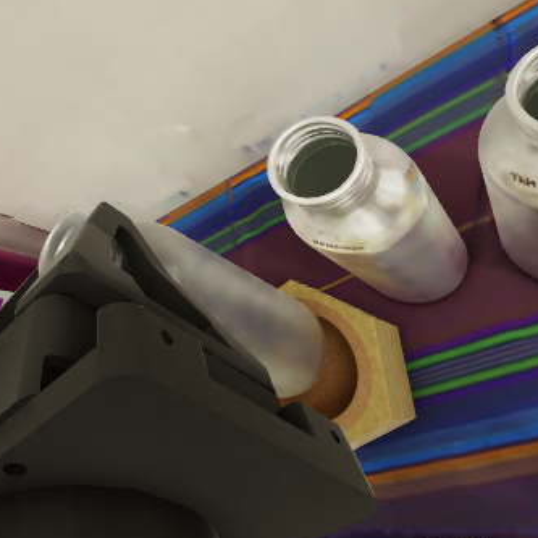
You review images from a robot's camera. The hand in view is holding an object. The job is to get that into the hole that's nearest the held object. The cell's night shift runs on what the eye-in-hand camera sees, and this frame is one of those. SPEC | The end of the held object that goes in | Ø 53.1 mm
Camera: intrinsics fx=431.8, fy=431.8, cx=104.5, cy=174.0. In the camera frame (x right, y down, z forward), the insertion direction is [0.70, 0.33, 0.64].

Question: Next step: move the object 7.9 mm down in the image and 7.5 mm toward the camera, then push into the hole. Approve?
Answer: Not yet. Swing the object's rear end 7 degrees down in the image and 5 degrees toward the camera, pivoting on its leading end. Then make that move, and guide it straight in.
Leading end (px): [278, 345]
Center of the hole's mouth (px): [300, 363]
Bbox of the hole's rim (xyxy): [251, 309, 357, 423]
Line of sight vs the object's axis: 31 degrees
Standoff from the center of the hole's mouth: 9.3 mm
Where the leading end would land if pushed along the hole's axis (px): [286, 346]
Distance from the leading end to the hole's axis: 10.9 mm
